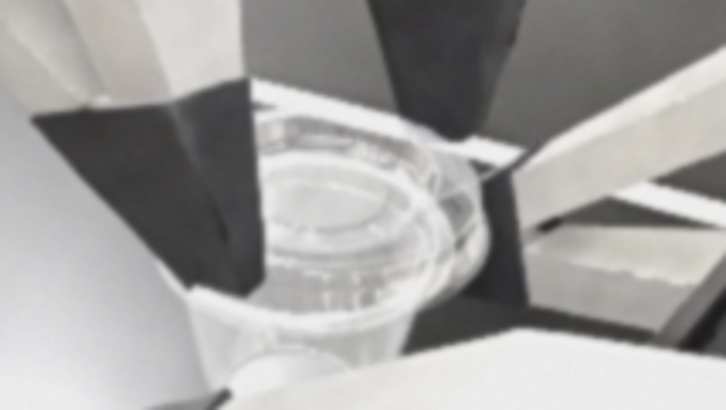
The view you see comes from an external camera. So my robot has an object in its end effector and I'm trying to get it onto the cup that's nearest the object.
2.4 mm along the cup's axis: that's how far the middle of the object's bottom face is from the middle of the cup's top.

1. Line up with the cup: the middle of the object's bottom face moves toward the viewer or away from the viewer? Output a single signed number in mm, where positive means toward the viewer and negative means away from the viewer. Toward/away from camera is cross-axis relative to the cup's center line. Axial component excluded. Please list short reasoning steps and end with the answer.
Bottom at [319, 221], cup at [304, 230]
Gap along the axis ≈ 2.4 mm
Pushed straight on, it lands at [318, 235]
Its miss has a component of 3.9 px toward the viewer
Scale that way ≈ 4.01 px/mm
Offset = 3.9 / 4.01 = 1.0 mm
=> -1.0
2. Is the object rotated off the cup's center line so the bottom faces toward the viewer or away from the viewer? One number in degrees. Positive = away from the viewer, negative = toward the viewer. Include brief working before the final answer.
Bottom at [319, 221]
10 mm back along its center line: [324, 158]
If it were straight, that would be at [323, 159]
The difference has a component of 0.9 px away from the viewer
At about 3.92 px/mm, that's 0.9 / 3.92 = 0.2 mm
Its upper end leans asin(0.2 / 10) = 1° that way, so its bottom points toward the viewer
=> -1
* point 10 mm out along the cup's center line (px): [307, 170]
